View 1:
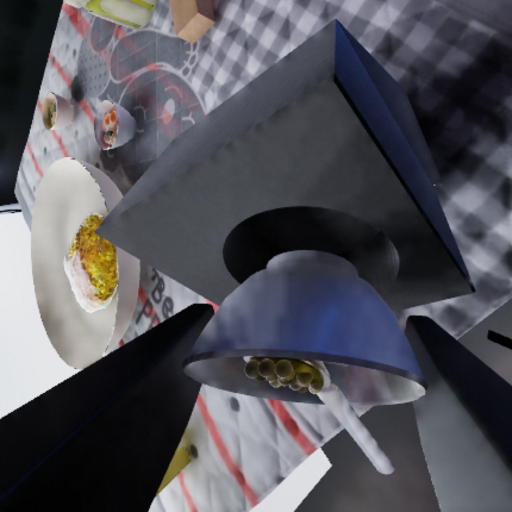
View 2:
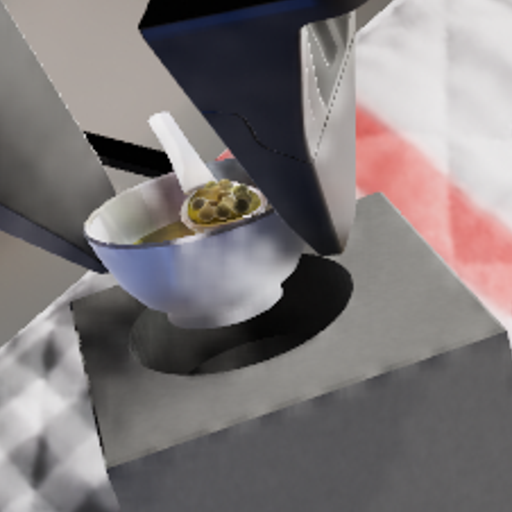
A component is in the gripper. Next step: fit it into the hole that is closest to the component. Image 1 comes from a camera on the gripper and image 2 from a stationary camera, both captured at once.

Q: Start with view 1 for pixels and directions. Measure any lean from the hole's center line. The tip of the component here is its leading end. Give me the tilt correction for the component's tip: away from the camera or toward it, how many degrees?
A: Away from the camera, 6°

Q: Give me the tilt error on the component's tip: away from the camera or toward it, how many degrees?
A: Toward the camera, 6°

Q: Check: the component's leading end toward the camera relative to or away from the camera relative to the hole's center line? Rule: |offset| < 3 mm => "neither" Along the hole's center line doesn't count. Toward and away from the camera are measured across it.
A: neither

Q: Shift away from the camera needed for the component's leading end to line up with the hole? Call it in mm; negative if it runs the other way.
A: 2.4

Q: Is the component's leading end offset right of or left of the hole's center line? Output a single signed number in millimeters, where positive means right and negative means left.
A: 0.6
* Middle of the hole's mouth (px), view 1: [309, 267]
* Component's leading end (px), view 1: [311, 274]
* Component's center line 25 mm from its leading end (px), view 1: [300, 424]
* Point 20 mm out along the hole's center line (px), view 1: [301, 365]
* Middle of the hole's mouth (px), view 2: [238, 310]
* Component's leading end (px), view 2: [224, 303]
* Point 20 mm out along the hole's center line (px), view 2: [206, 212]
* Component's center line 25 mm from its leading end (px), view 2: [190, 171]
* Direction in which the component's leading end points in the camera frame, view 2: [0.28, 0.88, 0.38]
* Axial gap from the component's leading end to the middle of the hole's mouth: 3.0 mm
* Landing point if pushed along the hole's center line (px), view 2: [229, 318]
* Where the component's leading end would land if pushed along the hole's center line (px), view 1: [312, 262]

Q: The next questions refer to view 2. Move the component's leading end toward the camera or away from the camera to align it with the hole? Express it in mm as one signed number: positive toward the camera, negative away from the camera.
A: -1.6

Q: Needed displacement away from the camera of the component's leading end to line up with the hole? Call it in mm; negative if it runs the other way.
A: 1.6
